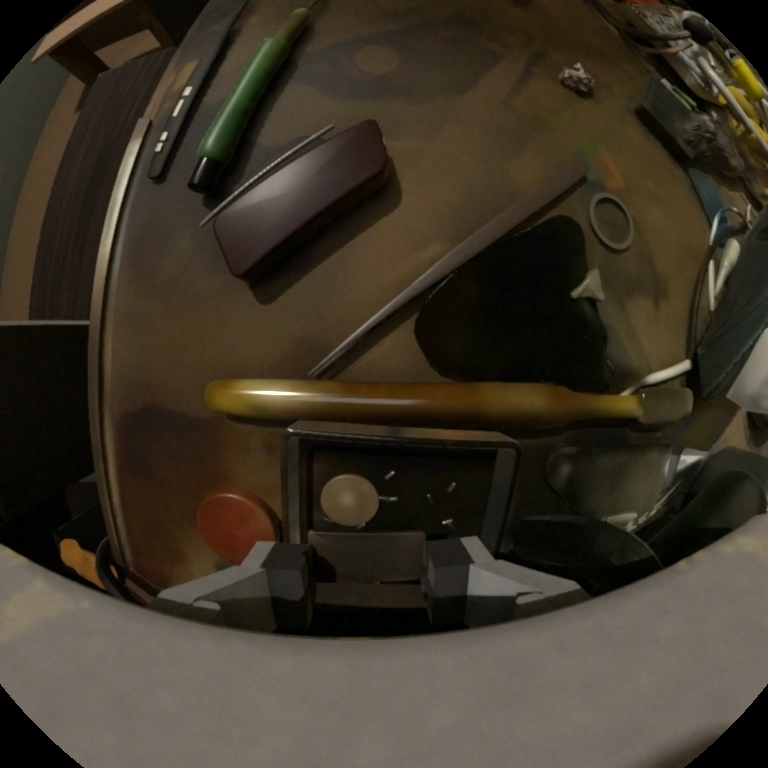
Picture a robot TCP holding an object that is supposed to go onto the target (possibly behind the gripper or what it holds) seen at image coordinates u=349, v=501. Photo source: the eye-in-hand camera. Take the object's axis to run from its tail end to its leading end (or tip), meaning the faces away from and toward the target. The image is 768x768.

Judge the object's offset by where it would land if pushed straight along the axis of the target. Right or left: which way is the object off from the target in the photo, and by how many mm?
Right, 6.6 mm
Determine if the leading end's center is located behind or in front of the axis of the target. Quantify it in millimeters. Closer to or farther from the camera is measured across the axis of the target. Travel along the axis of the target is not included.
Behind, 1.5 mm
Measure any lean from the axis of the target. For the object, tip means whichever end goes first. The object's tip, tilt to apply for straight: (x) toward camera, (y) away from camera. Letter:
x
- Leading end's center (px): [368, 554]
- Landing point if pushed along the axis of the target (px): [369, 507]
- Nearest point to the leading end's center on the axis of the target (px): [343, 548]
